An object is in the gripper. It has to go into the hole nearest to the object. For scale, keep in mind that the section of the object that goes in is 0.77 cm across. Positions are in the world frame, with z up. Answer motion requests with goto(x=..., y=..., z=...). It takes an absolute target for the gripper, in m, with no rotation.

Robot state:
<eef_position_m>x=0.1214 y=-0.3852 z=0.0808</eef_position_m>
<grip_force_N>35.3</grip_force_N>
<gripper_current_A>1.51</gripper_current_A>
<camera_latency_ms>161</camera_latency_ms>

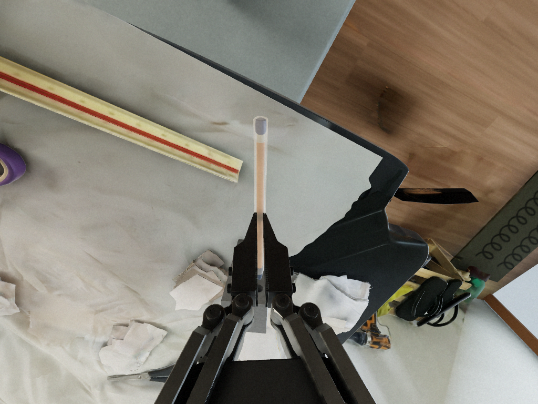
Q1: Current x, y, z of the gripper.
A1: x=0.1214 y=-0.3852 z=0.0808

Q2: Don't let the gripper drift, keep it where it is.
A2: goto(x=0.1214, y=-0.3852, z=0.0808)
